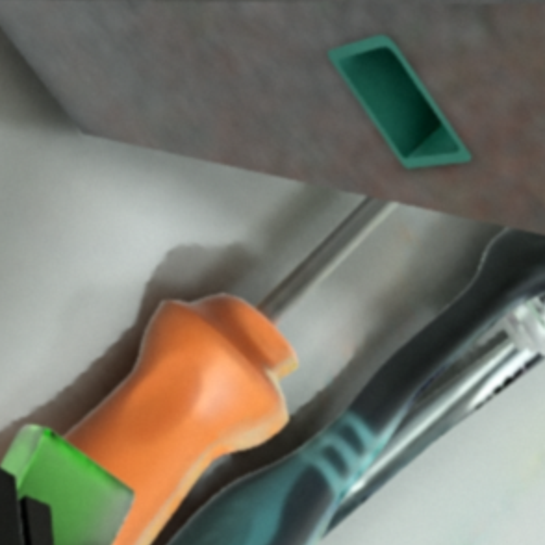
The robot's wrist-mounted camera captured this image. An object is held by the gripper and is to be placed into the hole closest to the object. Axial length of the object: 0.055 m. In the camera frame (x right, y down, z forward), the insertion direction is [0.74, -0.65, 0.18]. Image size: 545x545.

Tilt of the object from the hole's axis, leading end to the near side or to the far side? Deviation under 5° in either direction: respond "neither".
neither
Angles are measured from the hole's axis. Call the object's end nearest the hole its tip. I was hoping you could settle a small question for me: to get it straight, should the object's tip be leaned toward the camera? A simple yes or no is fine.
Yes
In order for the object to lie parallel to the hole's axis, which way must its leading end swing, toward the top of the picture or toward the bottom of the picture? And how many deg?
down, 19°
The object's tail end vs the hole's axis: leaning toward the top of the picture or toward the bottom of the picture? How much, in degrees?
down, 19°
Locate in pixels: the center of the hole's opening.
(397, 105)
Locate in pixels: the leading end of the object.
(81, 451)
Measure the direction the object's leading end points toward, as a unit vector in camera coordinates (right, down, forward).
[0.48, -0.84, 0.26]
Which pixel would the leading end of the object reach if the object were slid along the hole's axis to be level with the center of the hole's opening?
(422, 133)
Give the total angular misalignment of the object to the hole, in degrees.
19°
